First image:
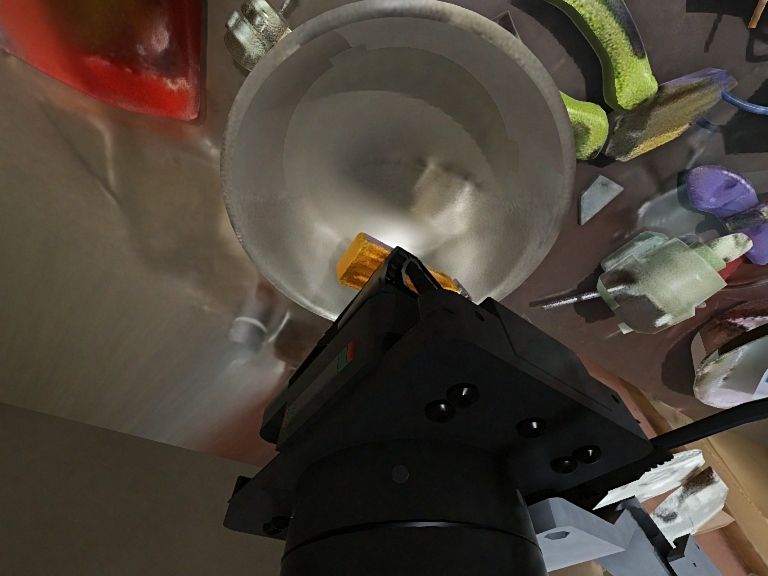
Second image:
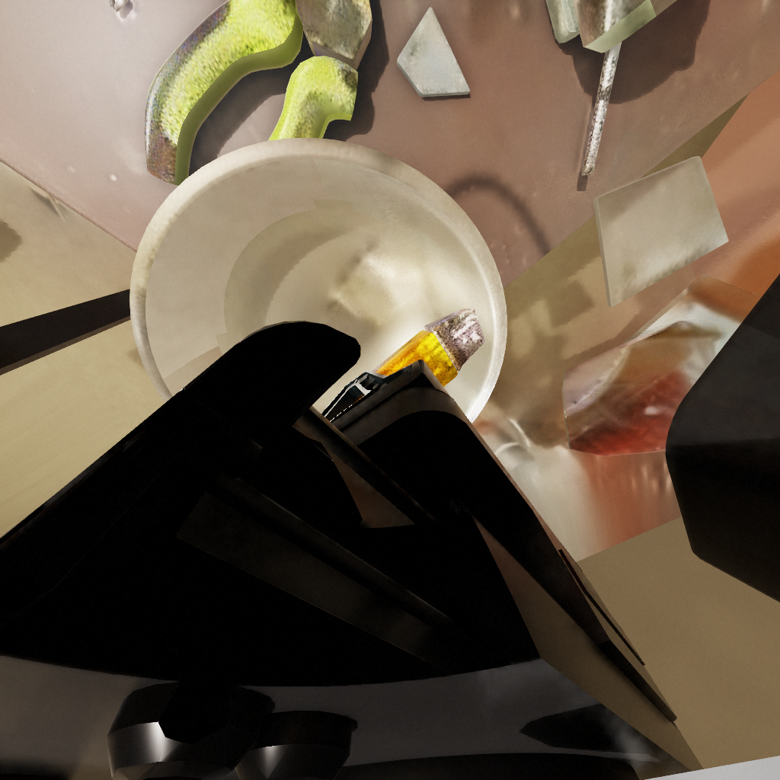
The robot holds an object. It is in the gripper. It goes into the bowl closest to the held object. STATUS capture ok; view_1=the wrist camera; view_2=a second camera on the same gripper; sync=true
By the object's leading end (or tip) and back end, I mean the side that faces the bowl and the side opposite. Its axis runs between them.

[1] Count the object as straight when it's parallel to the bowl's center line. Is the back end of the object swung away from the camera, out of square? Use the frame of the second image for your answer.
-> No

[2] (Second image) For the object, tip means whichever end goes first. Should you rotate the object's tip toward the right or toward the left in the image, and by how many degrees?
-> Toward the right, 6°

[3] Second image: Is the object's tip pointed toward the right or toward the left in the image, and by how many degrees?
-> Toward the left, 6°

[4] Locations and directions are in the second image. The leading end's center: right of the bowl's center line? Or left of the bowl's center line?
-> right

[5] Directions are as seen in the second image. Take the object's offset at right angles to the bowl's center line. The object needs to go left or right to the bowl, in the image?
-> Left
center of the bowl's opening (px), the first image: [394, 220]
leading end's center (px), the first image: [411, 279]
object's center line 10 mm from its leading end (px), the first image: [416, 291]
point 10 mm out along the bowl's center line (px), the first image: [394, 230]
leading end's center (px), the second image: [401, 378]
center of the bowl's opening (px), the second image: [337, 370]
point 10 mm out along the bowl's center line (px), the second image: [336, 380]
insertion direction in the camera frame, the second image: [-0.10, -0.53, 0.85]
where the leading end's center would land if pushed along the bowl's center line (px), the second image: [397, 366]
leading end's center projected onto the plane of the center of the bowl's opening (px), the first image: [410, 265]
